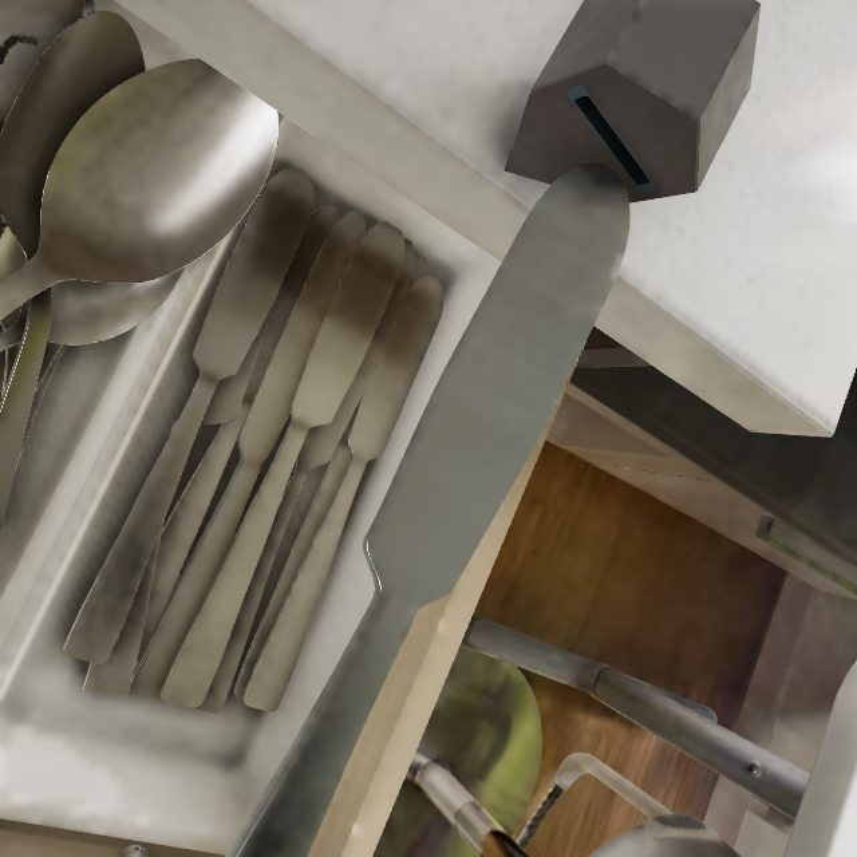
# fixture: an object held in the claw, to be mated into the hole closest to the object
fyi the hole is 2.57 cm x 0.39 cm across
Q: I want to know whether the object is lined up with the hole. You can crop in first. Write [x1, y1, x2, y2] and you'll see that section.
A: [347, 10, 857, 520]
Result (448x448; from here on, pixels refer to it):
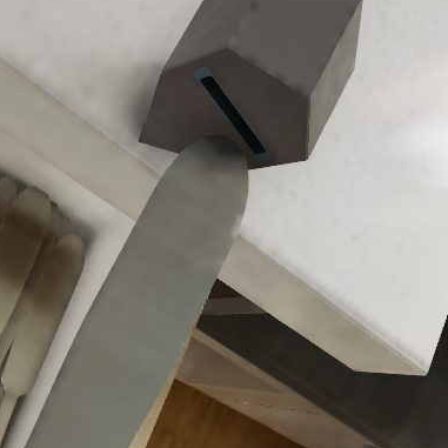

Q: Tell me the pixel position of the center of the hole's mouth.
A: (234, 117)

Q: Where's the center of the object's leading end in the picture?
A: (233, 141)

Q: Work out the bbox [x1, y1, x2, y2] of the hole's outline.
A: [198, 74, 267, 154]

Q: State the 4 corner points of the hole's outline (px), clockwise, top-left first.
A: (198, 79), (211, 74), (267, 152), (255, 154)

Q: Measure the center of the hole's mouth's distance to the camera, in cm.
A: 16.7 cm

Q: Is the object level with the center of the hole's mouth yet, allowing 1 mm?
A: No

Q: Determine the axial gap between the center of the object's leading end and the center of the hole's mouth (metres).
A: 0.006

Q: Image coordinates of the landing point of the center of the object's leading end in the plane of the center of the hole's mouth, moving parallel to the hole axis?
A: (244, 121)

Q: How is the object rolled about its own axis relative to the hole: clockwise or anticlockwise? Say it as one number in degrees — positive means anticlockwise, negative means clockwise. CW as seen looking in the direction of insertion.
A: 17

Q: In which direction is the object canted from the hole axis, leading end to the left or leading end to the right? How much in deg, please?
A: 1° left

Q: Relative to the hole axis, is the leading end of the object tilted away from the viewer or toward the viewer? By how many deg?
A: 3° away

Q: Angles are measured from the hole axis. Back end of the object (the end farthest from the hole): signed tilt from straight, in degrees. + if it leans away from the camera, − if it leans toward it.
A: -3°
